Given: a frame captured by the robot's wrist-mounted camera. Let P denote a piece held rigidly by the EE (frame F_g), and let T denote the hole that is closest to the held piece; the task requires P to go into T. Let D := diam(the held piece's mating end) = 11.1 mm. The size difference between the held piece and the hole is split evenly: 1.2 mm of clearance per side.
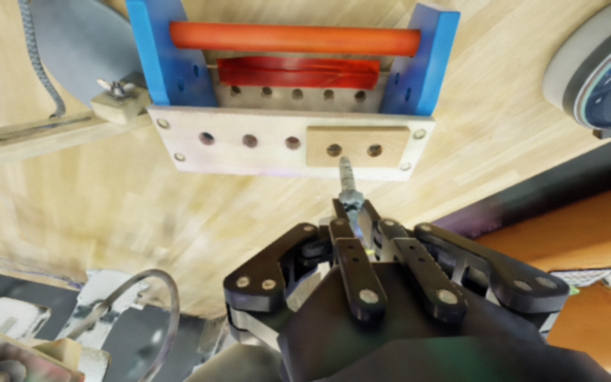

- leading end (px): [344, 159]
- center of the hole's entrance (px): [334, 150]
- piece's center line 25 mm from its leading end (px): [347, 180]
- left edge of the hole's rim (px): [326, 151]
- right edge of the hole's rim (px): [341, 149]
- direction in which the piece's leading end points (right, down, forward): [0.01, -0.79, 0.61]
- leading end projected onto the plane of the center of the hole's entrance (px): [343, 153]
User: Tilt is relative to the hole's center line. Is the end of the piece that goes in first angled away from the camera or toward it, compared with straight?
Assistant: toward
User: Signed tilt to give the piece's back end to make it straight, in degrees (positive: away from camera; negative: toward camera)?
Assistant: -6°
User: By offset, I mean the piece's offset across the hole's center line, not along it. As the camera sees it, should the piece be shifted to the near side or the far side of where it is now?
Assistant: the near side
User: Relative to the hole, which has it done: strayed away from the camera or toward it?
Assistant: away
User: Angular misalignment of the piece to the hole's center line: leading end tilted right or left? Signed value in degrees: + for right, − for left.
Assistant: 0
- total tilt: 6 degrees
